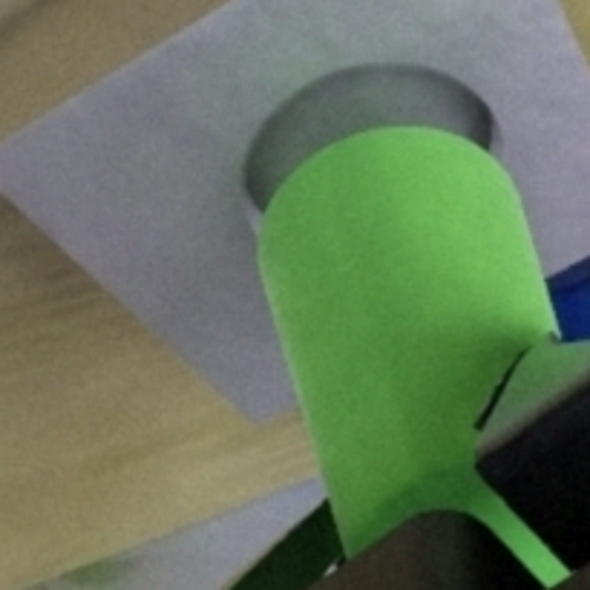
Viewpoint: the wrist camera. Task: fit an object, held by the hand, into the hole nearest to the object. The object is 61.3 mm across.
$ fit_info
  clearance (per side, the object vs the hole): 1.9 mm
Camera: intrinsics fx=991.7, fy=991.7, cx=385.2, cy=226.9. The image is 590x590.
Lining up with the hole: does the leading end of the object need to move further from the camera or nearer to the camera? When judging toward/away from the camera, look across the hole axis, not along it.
nearer
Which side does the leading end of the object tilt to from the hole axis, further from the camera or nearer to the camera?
further
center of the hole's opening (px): x=375, y=180
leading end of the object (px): x=392, y=244
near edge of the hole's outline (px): x=344, y=68
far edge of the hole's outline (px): x=402, y=275
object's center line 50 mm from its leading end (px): x=438, y=397
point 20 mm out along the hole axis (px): x=389, y=232
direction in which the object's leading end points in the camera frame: [-0.17, -0.56, 0.81]
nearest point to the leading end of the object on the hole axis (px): x=390, y=235
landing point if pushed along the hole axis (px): x=377, y=190
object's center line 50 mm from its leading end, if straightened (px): x=439, y=411
